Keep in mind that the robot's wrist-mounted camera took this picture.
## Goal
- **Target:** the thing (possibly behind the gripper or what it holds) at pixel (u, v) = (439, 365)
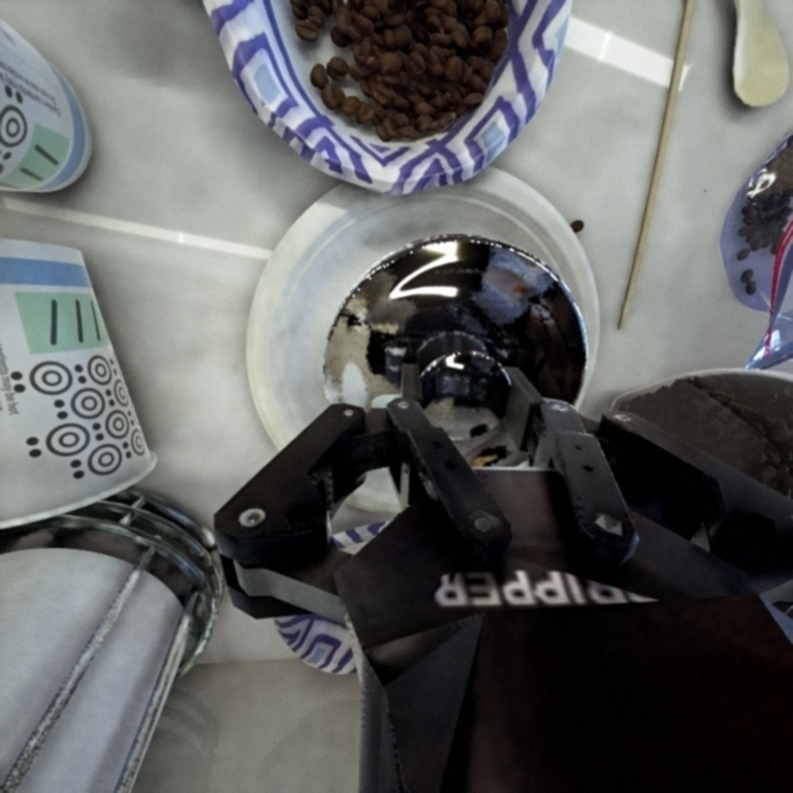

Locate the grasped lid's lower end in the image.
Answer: (449, 367)
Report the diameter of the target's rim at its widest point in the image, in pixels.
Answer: 323
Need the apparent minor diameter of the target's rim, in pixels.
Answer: 294
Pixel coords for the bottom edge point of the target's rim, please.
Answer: (434, 497)
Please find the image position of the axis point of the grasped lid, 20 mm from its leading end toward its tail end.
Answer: (455, 381)
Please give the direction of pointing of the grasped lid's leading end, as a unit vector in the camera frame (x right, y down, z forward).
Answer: [-0.01, -0.41, 0.91]
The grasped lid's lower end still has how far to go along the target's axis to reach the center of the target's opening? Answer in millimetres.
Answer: 33 mm
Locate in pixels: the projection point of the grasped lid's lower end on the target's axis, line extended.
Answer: (458, 382)
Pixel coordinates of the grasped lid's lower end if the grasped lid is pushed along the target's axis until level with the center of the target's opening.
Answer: (432, 352)
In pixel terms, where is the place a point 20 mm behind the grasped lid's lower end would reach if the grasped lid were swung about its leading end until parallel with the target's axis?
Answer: (462, 379)
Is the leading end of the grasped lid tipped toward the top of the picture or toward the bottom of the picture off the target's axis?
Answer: Up
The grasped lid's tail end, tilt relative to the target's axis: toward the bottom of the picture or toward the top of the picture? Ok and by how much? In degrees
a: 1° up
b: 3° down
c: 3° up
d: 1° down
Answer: b
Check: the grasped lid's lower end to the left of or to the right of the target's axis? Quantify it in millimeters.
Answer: 5 mm left
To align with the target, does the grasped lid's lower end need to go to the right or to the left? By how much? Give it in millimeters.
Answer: 5 mm right
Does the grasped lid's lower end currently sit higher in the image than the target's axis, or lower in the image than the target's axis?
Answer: Higher
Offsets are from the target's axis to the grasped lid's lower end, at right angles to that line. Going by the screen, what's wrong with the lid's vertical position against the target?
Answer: It's high
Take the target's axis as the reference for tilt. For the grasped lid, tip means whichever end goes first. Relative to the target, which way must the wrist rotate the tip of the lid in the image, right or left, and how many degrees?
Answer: Left, 10 degrees
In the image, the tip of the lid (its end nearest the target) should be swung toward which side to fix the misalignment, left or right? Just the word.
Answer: left
